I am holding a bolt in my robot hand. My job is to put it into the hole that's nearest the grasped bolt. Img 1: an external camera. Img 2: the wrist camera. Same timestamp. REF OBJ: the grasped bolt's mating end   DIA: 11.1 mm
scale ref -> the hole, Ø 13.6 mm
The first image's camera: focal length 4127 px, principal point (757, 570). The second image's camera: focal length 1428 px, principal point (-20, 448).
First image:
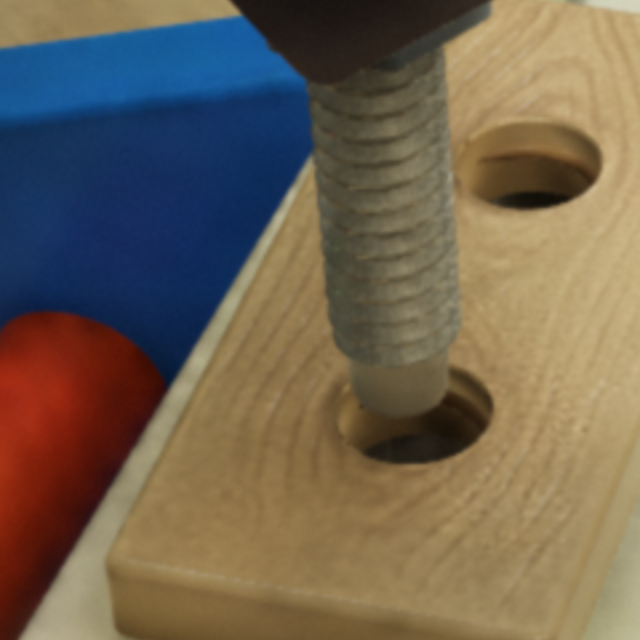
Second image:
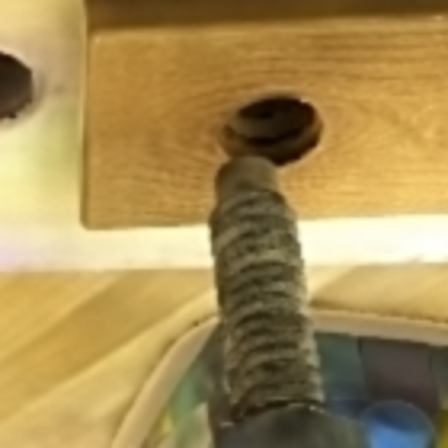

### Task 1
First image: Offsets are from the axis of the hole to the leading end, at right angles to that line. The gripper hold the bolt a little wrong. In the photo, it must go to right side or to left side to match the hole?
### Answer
Right side

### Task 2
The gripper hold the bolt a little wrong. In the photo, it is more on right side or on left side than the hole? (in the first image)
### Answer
Left side

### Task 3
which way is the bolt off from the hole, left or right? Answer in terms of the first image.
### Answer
left

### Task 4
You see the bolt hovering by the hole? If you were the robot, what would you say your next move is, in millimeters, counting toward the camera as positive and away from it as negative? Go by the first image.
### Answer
-4.0 mm

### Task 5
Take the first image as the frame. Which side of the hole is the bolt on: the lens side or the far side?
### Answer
the lens side

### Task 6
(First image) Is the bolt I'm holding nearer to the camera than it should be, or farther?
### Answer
It's nearer than it should be.
